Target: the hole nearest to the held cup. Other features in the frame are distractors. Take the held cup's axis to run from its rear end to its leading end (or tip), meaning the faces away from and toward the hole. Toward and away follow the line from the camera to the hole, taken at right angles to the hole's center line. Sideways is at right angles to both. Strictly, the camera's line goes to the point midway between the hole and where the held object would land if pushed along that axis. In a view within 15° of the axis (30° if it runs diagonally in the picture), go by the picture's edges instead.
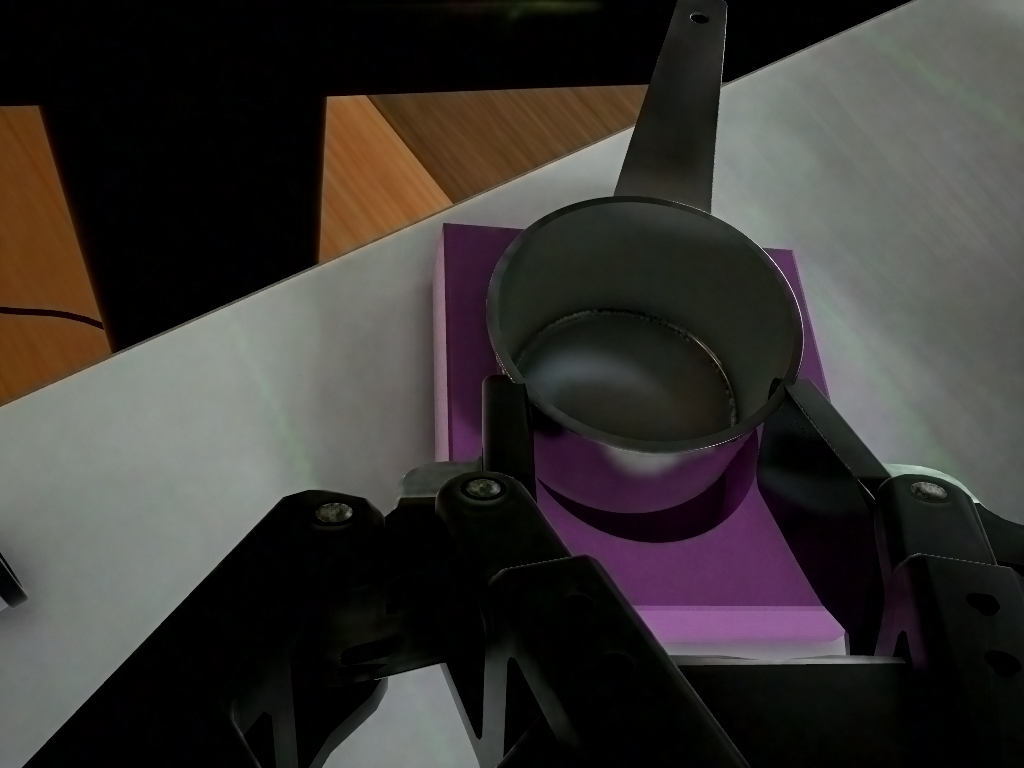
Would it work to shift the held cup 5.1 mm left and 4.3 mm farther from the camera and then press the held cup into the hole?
No. That move goes the wrong way. Swing the held cup's rear end 8° right, pivoting on its leading end. Move the held cup 5.1 mm right and 4.3 mm farther from the camera. Then slide it straight in.
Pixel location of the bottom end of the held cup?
[619, 406]
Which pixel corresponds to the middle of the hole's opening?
[638, 423]
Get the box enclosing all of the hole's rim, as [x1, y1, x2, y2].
[515, 317, 758, 542]
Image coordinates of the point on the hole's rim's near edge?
[581, 520]
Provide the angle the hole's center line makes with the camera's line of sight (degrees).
33
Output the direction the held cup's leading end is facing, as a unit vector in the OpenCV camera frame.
[-0.05, 0.55, 0.84]
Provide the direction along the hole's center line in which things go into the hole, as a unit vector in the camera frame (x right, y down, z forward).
[-0.18, 0.50, 0.85]
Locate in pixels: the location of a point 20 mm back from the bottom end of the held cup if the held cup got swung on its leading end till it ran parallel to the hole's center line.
[650, 353]
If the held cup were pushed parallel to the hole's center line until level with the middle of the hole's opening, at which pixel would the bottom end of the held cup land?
[608, 425]
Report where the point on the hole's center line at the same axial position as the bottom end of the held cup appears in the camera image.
[650, 404]
